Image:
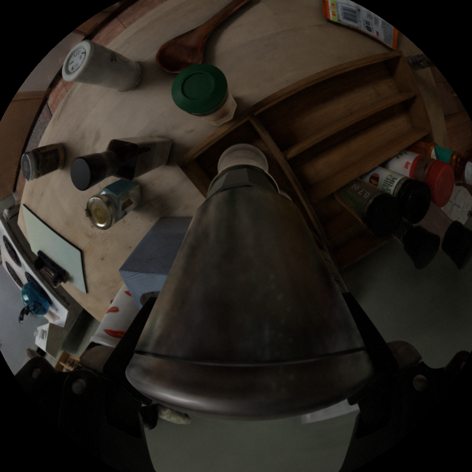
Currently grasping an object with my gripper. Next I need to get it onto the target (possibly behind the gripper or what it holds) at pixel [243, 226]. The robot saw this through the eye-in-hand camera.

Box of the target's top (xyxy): [199, 182, 288, 262]
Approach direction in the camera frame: [0.04, -0.51, 0.86]
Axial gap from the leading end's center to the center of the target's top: 8 mm
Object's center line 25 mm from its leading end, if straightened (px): (249, 275)
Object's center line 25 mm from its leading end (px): (248, 287)
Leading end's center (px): (247, 234)
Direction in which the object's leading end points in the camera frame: [0.02, -0.73, 0.68]
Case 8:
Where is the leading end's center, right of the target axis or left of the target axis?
Right
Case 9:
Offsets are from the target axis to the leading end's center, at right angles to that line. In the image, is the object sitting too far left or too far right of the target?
Right
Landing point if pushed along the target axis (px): (247, 225)
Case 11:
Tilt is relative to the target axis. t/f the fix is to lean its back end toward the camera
true
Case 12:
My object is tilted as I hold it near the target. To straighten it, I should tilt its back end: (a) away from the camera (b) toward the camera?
b
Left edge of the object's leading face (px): (192, 235)
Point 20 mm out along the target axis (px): (243, 251)
